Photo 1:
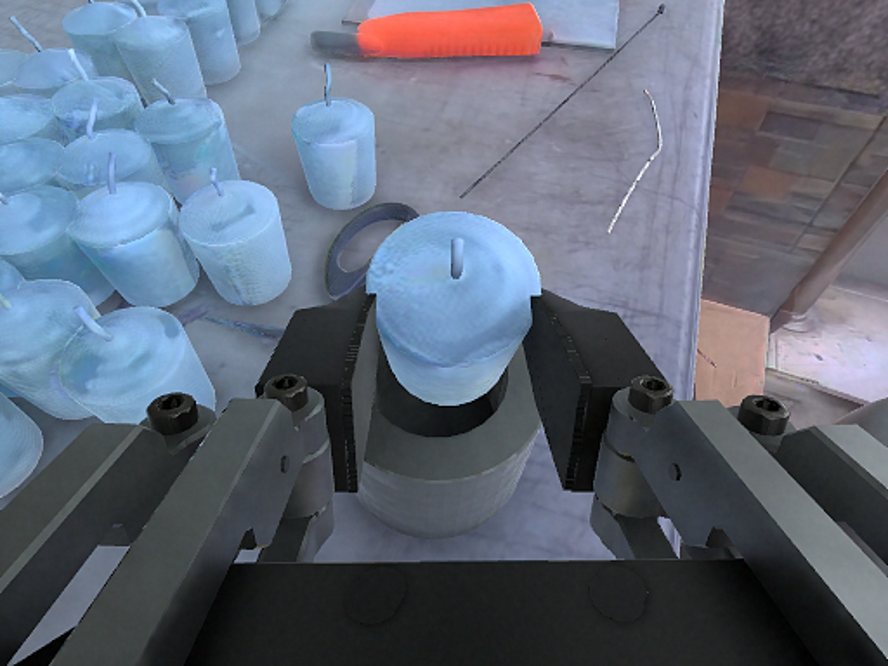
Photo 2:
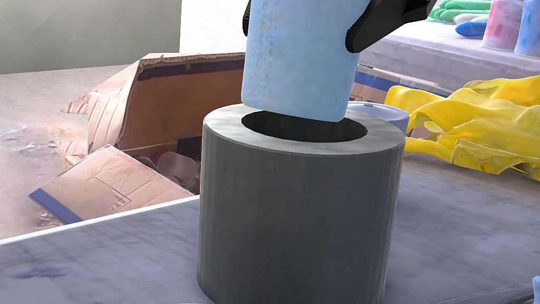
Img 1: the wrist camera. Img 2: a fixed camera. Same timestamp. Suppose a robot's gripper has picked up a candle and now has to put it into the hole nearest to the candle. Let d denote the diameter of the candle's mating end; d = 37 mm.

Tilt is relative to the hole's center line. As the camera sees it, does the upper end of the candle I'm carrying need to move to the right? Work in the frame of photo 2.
No
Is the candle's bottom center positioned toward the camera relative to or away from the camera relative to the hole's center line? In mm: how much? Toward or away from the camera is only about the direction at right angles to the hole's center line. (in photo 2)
toward, 3 mm
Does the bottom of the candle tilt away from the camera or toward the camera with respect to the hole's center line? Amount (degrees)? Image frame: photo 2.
toward, 11 deg
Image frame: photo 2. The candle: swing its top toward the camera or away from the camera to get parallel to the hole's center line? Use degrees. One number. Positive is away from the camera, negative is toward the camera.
-11
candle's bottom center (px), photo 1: [447, 350]
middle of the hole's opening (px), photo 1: [437, 371]
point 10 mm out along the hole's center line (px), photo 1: [437, 352]
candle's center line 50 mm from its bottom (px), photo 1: [456, 259]
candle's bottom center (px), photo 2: [291, 113]
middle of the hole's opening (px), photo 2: [304, 124]
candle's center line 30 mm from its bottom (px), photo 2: [308, 18]
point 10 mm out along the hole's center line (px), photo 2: [307, 94]
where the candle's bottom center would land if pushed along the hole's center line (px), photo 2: [290, 125]
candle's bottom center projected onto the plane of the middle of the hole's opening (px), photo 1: [446, 358]
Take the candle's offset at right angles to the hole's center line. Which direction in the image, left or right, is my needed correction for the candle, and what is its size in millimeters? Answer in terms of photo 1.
Left, 3 mm
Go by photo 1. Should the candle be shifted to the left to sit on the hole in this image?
Yes
